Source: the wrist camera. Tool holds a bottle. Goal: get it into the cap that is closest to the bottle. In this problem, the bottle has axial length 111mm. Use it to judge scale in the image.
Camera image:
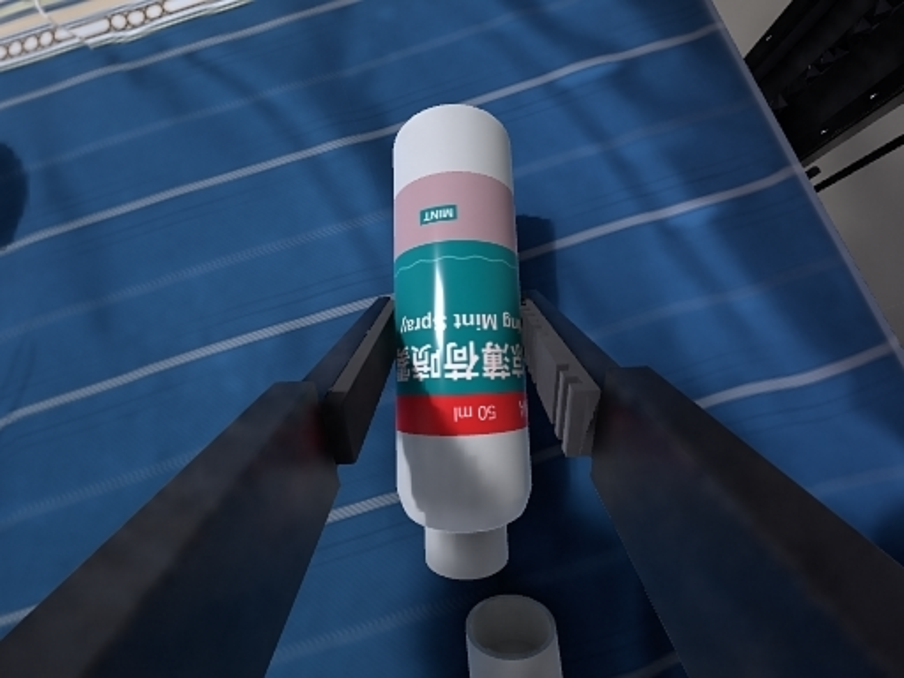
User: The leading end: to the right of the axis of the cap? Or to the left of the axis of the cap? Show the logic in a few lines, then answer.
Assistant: Leading end at (466,554), cap at (509,622)
Gap along the axis ≈ 23.9 mm
Pushed straight in, it lands at (477,663)
Its miss has a component of 36.5 px to the left
Scale that way ≈ 3.89 px/mm
Offset = 36.5 / 3.89 = 9.4 mm
=> left

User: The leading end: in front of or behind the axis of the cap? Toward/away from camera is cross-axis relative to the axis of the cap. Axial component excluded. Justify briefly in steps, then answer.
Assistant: Leading end at (466,554), cap at (509,622)
Gap along the axis ≈ 23.9 mm
Pushed straight in, it lands at (477,663)
Its miss has a component of 37.5 px toward the viewer
Scale that way ≈ 3.05 px/mm
Offset = 37.5 / 3.05 = 12.3 mm
=> in front

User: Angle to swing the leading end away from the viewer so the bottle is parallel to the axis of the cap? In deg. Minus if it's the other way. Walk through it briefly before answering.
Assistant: If it were straight, the bottle would be seen about 65° from end-on
It's seen about 64° from end-on
Its rear end leans 65 - 64 = 1° toward the viewer, so its leading end points away from the viewer
=> -1

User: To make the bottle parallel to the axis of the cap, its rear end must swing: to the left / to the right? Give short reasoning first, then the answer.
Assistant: Leading end at (466,554)
50 mm back along its center line: (459,355)
If it were straight, that would be at (447,356)
The difference has a component of 11.9 px to the right
At about 3.68 px/mm, that's 11.9 / 3.68 = 3.2 mm
Its rear end leans asin(3.2 / 50) = 4° that way, so its leading end points to the left
=> left
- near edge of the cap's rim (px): (515,655)
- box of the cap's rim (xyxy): [471, 597, 550, 655]
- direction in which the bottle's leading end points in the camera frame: [0.03, 0.99, -0.13]
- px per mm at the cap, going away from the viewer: 2.7
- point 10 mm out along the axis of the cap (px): (505,583)
